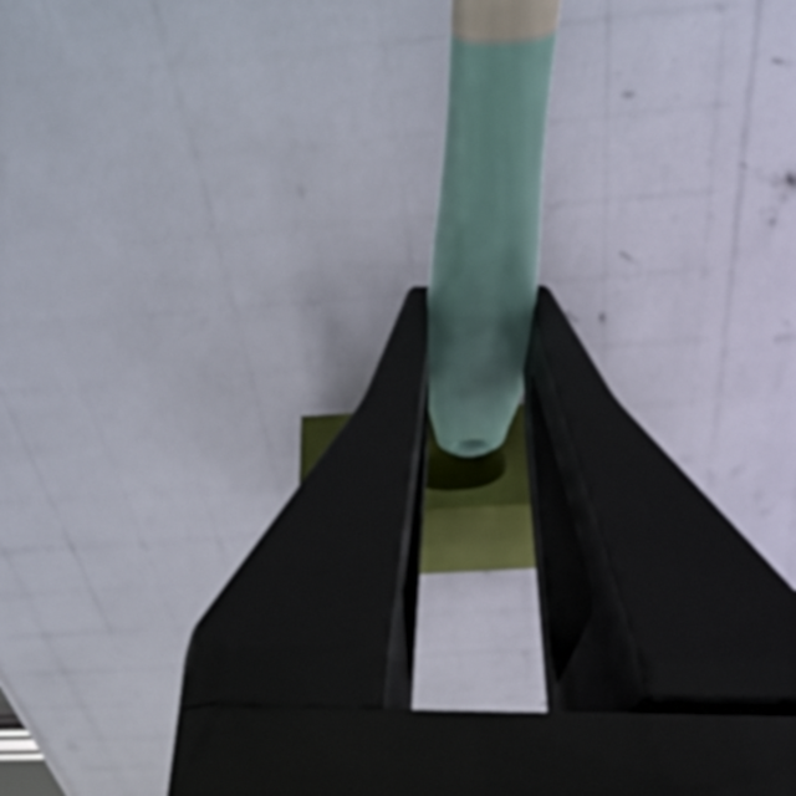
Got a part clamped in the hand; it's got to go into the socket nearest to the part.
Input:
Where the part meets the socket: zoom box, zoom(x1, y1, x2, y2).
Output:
zoom(300, 220, 600, 520)
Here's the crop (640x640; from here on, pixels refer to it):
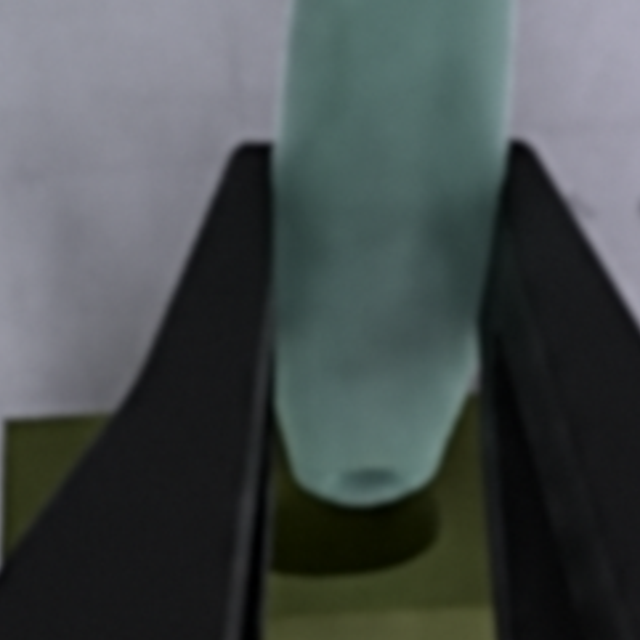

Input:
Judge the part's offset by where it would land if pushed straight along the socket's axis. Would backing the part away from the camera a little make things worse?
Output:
Yes

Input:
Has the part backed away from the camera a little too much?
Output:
Yes

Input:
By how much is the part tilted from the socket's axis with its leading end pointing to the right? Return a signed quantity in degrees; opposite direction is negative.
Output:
0

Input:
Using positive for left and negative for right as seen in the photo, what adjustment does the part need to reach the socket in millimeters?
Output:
+2.9 mm

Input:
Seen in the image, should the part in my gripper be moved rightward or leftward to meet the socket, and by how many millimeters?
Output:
Leftward, 2.9 mm

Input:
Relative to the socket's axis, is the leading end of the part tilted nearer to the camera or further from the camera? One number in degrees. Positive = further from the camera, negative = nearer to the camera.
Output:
2

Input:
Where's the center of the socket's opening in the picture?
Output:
(331, 523)

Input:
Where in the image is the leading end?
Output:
(361, 490)

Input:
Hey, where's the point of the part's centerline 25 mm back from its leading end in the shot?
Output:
(371, 375)

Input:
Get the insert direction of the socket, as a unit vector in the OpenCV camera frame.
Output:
[0.04, 0.51, 0.86]

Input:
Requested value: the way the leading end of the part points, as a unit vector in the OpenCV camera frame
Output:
[0.04, 0.48, 0.88]

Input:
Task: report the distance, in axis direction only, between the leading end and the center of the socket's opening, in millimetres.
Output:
3.6

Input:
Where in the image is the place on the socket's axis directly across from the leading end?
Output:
(332, 507)

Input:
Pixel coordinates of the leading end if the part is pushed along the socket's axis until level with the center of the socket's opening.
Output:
(360, 506)

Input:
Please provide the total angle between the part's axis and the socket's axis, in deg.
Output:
2
